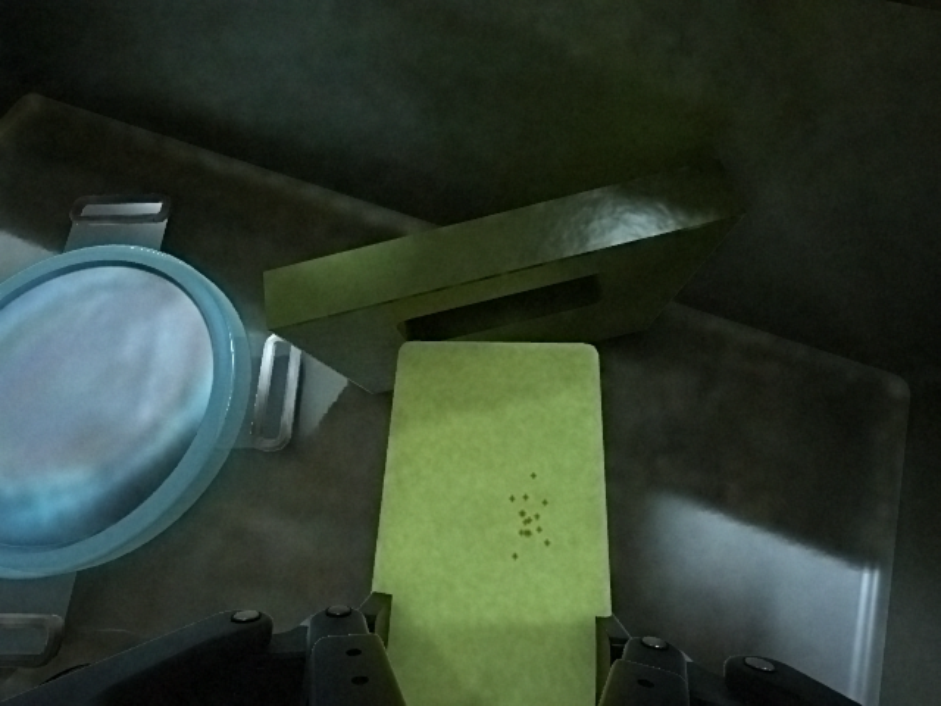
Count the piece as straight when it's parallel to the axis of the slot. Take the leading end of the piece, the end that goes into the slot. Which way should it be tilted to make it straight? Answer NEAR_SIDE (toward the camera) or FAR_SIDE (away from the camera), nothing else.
NEAR_SIDE
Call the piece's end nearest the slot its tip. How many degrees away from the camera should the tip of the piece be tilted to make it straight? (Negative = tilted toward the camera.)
-3°
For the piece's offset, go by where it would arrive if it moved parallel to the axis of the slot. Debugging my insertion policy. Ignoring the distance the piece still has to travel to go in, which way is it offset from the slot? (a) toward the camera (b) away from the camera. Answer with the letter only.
b
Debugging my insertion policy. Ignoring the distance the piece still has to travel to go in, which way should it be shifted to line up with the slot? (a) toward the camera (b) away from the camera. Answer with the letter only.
a
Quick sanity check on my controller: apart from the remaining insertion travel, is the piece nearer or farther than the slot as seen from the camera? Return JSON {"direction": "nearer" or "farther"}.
{"direction": "farther"}
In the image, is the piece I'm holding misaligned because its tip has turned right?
Yes
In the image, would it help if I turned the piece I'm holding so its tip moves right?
No
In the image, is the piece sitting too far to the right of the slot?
No
